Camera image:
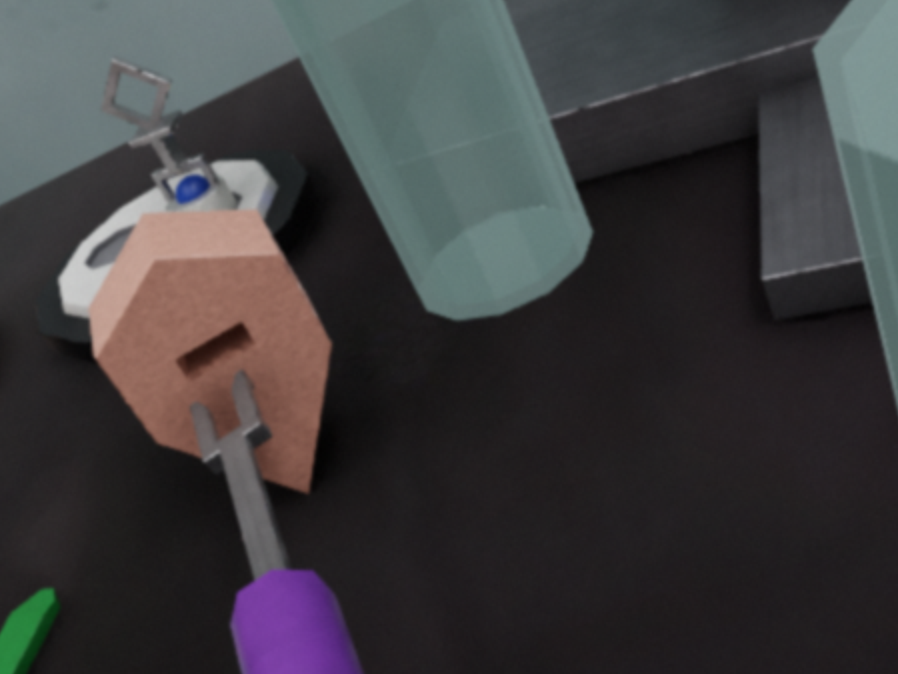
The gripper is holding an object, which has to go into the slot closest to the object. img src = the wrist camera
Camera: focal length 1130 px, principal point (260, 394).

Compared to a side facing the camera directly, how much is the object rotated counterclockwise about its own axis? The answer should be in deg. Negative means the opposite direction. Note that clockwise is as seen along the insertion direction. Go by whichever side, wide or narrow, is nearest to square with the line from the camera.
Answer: 21.6
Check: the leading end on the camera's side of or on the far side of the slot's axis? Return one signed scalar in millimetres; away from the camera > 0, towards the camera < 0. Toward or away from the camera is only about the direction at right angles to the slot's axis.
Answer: 8.2
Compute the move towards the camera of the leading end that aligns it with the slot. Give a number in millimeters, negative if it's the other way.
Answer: 8.2
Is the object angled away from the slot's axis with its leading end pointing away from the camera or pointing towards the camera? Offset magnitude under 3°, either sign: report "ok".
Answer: ok
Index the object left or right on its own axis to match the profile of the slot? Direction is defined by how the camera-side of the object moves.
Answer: right
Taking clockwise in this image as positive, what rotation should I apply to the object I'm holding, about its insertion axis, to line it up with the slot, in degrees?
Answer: +6.5°
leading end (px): (220, 393)
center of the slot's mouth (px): (215, 352)
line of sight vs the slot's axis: 28.6°
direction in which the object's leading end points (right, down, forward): [-0.18, -0.50, 0.85]
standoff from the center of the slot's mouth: 2.9 mm
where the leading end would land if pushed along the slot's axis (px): (218, 386)
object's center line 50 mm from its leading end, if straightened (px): (262, 533)
